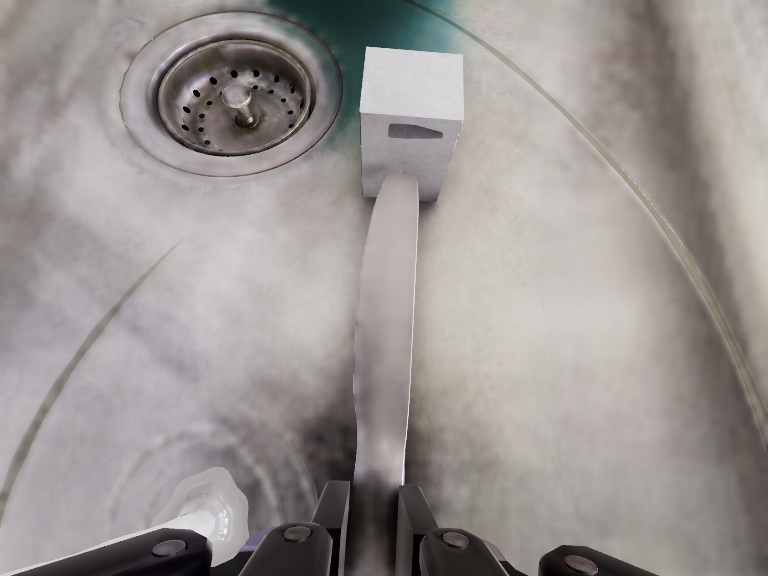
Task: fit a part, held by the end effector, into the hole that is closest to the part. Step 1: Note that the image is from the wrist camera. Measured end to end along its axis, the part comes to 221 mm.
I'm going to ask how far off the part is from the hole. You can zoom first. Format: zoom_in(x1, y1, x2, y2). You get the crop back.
zoom_in(330, 60, 540, 270)
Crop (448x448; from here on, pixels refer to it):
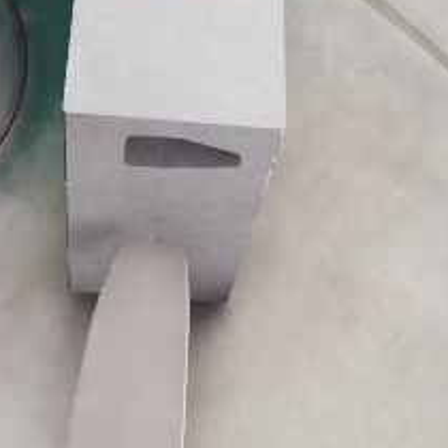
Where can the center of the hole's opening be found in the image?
(182, 154)
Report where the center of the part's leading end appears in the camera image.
(150, 234)
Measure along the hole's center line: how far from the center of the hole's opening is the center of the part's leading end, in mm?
7.5 mm
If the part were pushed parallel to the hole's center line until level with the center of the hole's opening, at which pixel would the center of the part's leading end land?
(152, 200)
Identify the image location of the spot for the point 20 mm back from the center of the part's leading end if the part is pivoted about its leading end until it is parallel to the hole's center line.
(145, 333)
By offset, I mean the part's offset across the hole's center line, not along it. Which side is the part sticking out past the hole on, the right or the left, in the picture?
left
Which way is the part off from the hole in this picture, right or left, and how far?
Left, 4.8 mm
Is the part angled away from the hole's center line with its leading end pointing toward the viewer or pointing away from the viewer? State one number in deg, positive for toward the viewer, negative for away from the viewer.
0
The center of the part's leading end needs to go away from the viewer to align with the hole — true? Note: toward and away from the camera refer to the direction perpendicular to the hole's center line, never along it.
no
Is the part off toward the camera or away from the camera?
away from the camera
